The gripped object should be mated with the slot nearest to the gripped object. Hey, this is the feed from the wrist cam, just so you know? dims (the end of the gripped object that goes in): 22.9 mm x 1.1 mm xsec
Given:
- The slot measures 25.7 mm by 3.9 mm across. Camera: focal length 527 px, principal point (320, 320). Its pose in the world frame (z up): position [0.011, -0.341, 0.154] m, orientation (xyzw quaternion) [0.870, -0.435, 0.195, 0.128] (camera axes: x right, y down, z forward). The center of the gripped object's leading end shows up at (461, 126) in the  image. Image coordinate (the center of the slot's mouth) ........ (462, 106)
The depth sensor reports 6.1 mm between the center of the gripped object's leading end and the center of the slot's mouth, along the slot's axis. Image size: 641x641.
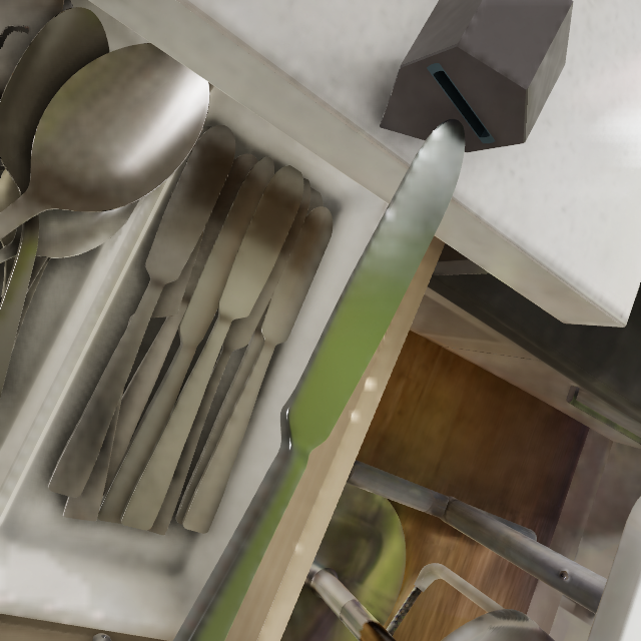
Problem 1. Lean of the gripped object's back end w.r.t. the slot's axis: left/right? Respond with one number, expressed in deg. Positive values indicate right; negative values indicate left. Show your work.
Leading end at (461, 126)
50 mm back along its center line: (385, 275)
If it were straight, that would be at (380, 276)
The difference has a component of 3.4 px right
At about 3.86 px/mm, that's 3.4 / 3.86 = 0.9 mm
Its back end leans asin(0.9 / 50) = 1° that way, so its leading end points left
=> 1
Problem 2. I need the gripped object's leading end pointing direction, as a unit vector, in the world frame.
[1.00, 0.08, -0.06]
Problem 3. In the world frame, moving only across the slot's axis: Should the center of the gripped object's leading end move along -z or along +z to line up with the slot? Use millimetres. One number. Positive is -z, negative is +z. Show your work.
Move right ≈ -2.7 mm, along [0.08, -0.88, 0.46]
Move to the far side ≈ 0.2 mm, along [0.04, -0.46, -0.89]
z: -2.7 × 0.46 + 0.2 × -0.89 = -1.4 mm
=> 1.4
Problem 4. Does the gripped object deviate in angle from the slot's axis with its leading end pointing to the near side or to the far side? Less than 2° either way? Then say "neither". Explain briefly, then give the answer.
Leading end at (461, 126)
50 mm back along its center line: (385, 275)
If it were straight, that would be at (380, 276)
The difference has a component of 3.4 px to the near side
At about 1.23 px/mm, that's 3.4 / 1.23 = 2.8 mm
Its back end leans asin(2.8 / 50) = 3° that way, so its leading end points to the far side
=> Far side
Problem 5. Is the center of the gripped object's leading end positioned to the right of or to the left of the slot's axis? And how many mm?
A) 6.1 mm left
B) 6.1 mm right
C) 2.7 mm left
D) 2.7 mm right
D
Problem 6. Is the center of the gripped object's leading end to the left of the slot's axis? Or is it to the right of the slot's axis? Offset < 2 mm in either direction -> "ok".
Right
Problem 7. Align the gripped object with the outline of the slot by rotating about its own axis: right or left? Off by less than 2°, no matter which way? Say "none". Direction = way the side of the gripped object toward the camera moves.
Left
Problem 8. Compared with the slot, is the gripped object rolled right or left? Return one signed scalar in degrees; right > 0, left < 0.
16
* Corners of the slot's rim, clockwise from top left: (431, 73), (442, 69), (490, 136), (480, 138)
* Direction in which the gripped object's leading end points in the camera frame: [0.46, -0.85, 0.25]
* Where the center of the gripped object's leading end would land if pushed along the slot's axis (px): (470, 109)
